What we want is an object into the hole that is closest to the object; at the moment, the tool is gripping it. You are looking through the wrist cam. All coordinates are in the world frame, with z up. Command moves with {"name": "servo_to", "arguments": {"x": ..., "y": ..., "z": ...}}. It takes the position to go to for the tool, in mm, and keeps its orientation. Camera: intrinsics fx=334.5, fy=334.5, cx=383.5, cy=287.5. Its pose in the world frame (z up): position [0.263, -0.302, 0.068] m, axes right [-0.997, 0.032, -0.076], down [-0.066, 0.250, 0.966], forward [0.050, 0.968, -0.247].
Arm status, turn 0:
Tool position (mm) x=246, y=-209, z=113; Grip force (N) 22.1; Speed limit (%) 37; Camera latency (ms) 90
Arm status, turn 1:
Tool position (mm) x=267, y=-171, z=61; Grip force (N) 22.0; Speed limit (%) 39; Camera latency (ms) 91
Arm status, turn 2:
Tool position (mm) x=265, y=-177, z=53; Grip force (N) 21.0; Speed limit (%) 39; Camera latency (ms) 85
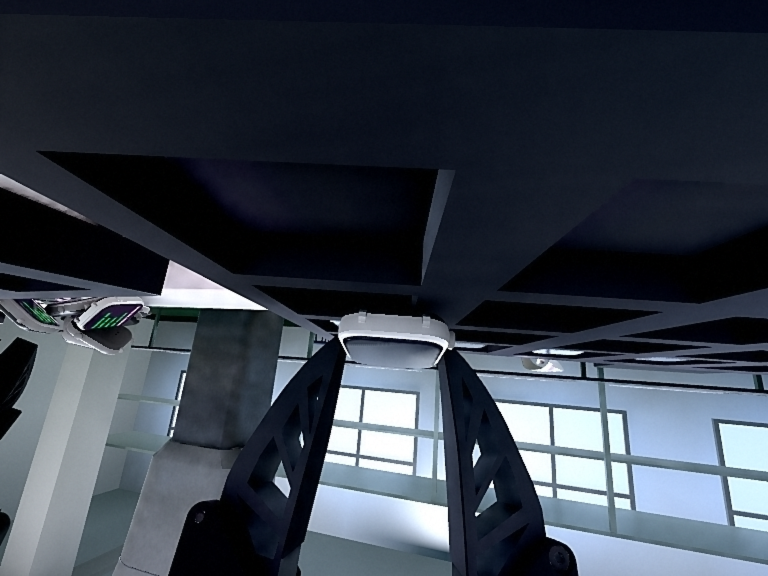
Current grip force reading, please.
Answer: 21.0 N
